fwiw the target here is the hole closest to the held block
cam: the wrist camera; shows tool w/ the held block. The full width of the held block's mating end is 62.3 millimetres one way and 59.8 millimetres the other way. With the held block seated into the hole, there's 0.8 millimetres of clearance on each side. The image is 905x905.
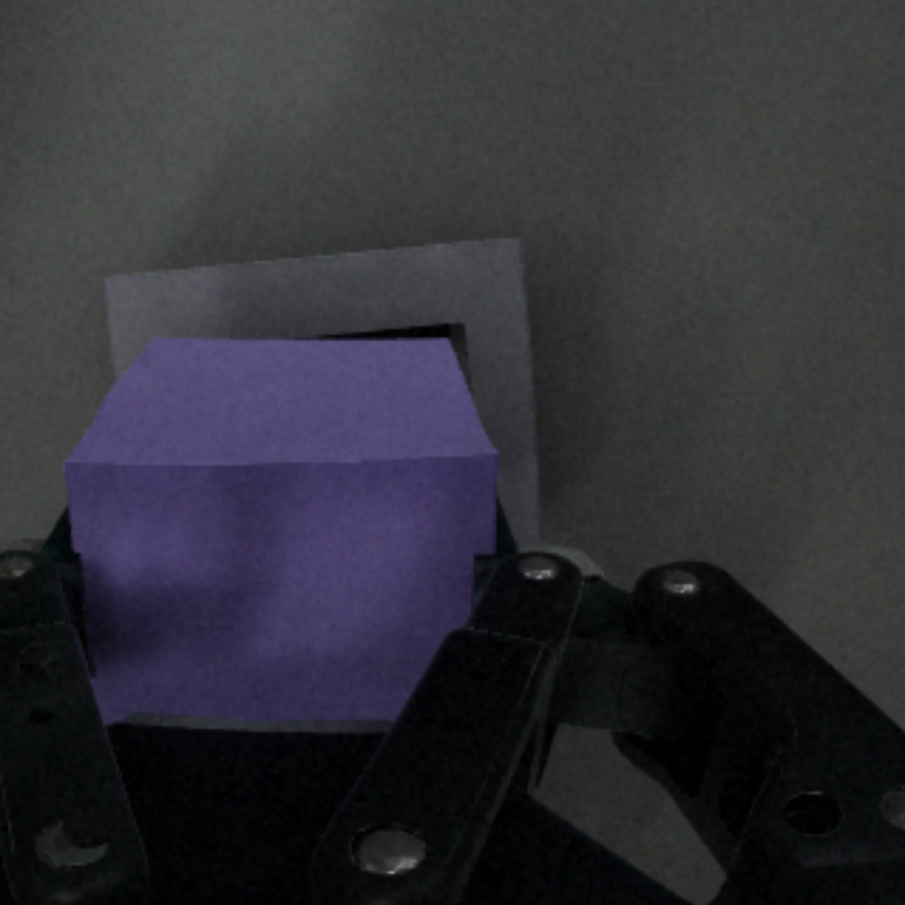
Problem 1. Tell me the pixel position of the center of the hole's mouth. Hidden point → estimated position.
[340, 466]
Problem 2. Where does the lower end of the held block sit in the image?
[303, 473]
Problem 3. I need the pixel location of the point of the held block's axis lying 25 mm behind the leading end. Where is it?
[296, 527]
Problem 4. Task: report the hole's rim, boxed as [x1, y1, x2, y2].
[190, 321, 489, 601]
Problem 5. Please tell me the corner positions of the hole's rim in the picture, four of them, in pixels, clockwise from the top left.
[190, 347], [471, 321], [489, 578], [219, 601]
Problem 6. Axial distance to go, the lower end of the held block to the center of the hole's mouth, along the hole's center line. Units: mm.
Hard to tell when looking along the axis: about 0 to 21 mm. A look from the side would settle it.
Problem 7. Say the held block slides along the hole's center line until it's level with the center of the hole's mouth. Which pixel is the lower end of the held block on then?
[306, 454]
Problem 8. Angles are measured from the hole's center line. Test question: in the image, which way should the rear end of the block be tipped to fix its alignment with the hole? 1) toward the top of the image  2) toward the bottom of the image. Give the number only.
1
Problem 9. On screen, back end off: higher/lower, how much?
Lower, 9°
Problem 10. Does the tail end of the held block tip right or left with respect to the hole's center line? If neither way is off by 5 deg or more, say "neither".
neither
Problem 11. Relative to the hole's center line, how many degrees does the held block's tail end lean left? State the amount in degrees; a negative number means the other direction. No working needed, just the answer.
1
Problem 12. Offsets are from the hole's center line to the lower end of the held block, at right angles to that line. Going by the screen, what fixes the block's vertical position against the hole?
Bring it lower
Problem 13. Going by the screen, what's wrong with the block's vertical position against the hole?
It's high
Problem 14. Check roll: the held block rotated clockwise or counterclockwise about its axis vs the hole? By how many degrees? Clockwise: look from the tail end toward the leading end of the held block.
5 deg clockwise
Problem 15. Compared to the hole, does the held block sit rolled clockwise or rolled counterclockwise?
Clockwise
